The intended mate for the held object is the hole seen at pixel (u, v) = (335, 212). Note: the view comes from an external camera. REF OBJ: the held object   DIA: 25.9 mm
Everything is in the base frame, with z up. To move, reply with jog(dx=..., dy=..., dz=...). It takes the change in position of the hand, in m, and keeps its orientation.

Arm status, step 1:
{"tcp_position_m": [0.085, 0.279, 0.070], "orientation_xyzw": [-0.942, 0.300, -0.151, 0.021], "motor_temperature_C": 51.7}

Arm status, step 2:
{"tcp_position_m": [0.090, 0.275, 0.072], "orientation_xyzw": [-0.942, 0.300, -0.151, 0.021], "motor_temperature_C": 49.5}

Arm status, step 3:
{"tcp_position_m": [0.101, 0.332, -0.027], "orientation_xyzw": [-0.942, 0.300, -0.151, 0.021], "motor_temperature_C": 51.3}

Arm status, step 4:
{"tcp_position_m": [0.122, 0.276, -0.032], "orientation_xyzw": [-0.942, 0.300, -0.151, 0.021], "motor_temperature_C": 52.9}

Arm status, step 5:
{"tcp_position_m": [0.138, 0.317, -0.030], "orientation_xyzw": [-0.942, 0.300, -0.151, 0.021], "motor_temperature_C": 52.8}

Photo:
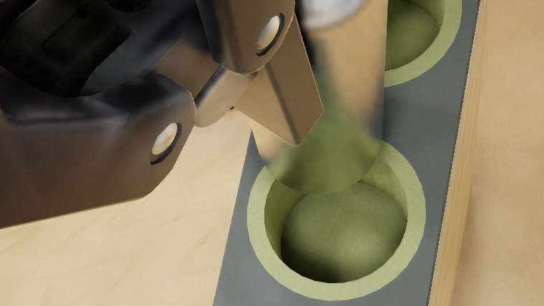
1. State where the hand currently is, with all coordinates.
[0.138, 0.317, -0.030]
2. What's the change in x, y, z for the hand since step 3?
[0.037, -0.015, -0.003]
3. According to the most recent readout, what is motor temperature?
52.8 C
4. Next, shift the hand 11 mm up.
jog(dx=0.000, dy=0.000, dz=0.011)
